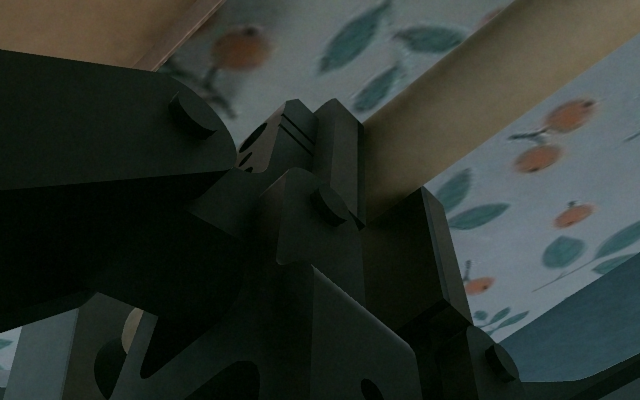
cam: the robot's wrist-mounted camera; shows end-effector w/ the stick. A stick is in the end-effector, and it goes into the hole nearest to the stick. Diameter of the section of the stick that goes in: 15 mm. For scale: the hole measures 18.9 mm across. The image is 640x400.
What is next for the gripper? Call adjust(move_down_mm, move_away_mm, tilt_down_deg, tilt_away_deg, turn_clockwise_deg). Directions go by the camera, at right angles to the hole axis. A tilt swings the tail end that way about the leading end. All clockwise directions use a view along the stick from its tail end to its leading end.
adjust(4.4, -3.3, -1, 0, 0)

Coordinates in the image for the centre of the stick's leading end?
(140, 343)

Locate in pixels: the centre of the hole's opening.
(131, 374)

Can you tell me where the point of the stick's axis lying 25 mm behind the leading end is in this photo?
(206, 292)

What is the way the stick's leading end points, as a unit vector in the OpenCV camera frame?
[-0.70, 0.54, 0.47]

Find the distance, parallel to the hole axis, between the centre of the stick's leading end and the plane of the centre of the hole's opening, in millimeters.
5.1 mm

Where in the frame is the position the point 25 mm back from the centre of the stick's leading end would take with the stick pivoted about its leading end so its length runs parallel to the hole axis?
(206, 291)

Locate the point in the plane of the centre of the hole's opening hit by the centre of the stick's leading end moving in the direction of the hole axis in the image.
(128, 352)
